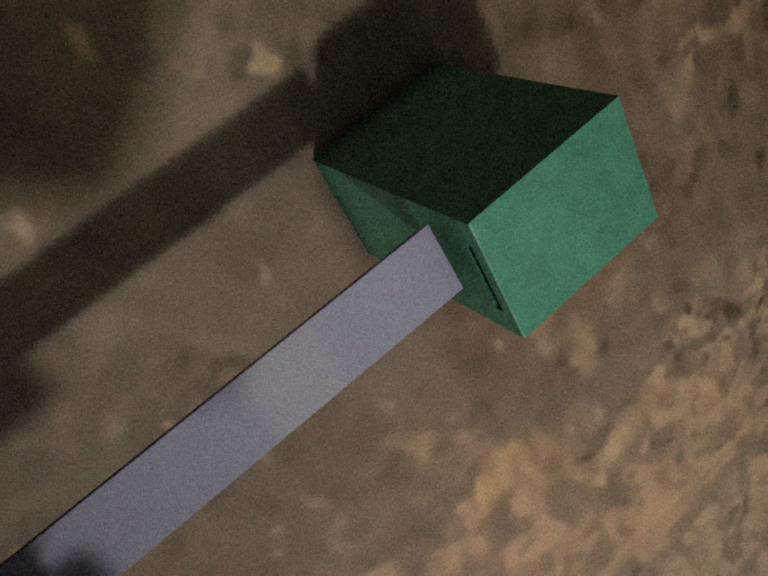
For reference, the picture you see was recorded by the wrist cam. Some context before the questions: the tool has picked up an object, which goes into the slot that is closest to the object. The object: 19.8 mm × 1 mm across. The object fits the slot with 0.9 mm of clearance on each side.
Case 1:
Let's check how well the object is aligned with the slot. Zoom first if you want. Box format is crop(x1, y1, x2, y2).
crop(230, 120, 590, 480)
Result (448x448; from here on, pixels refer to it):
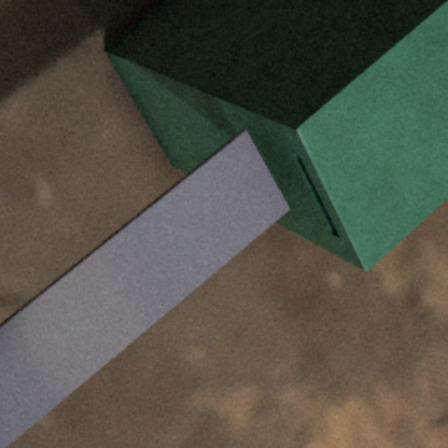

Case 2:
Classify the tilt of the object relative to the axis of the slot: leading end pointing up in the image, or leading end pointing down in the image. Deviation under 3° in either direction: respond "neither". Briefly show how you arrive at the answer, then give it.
Leading end at [267, 169]
50 mm back along its center line: [62, 338]
If it were straight, that would be at [65, 342]
The difference has a component of 5.2 px up in the image
At about 5.59 px/mm, that's 5.2 / 5.59 = 0.9 mm
Its back end leans asin(0.9 / 50) = 1° that way, so its leading end points down in the image
Final answer: neither

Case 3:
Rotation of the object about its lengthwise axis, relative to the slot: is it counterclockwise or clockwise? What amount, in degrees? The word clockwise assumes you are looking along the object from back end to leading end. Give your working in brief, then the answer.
Across its leading end, its midline runs from [245, 129] to [288, 208]
Matched to the slot, that would run from [248, 130] to [286, 207]
So it's rolled about 5° counterclockwise
Final answer: counterclockwise, 5°
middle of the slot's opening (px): [316, 197]
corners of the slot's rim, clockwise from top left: [290, 153], [300, 157], [340, 239], [331, 234]
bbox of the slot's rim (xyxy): [290, 153, 340, 239]
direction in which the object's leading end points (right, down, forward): [0.75, -0.61, 0.25]
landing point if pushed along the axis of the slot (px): [284, 155]
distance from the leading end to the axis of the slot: 10.2 mm
